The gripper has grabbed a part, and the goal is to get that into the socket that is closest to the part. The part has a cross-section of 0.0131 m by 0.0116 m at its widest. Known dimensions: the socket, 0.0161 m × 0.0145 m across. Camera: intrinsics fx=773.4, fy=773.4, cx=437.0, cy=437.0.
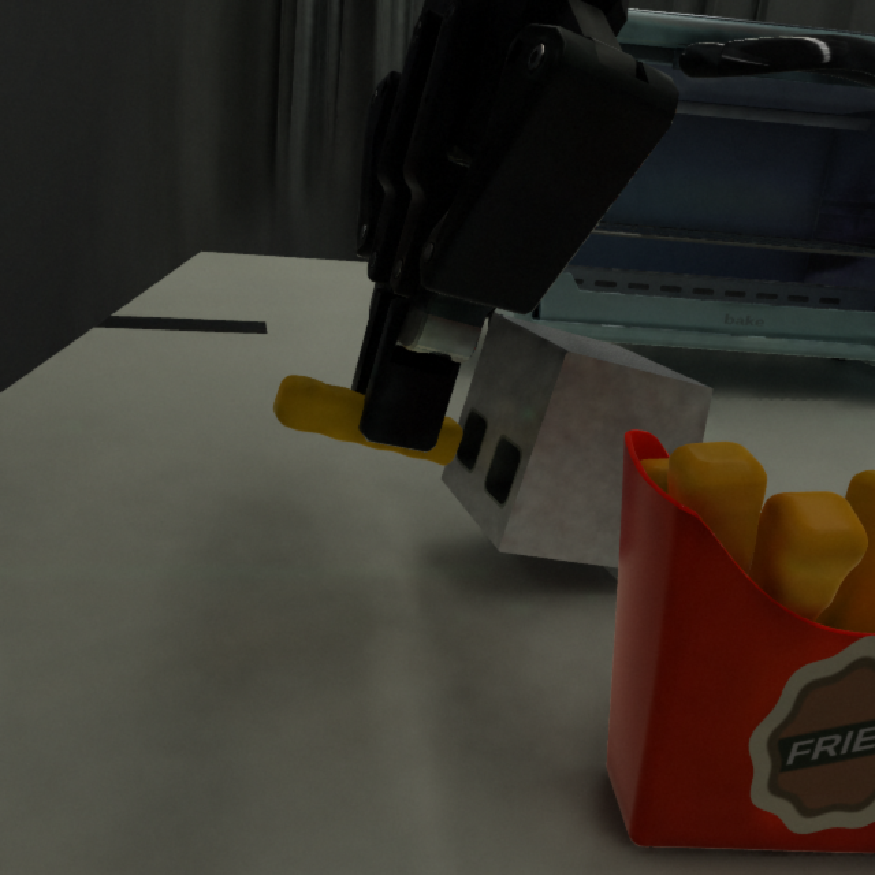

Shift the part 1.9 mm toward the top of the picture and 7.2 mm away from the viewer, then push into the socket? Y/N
No. Swing the part's back end 4° toward the bottom of the picture, pivoting on its leading end. Then make that move, and slide it straight in.

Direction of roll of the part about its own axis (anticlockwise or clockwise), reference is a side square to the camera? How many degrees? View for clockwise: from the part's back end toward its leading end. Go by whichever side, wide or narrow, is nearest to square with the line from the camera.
Clockwise, 15°

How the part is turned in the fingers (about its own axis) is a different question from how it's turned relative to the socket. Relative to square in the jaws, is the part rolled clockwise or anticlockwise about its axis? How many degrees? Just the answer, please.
Clockwise, 2°
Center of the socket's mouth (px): (471, 439)
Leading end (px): (454, 443)
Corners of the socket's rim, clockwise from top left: (470, 407), (488, 422), (471, 473), (455, 455)
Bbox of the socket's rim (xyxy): [455, 407, 488, 473]
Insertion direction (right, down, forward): [0.91, 0.17, 0.38]
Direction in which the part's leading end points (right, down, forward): [0.88, 0.23, 0.41]
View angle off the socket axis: 65°
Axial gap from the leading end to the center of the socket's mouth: 8.2 mm
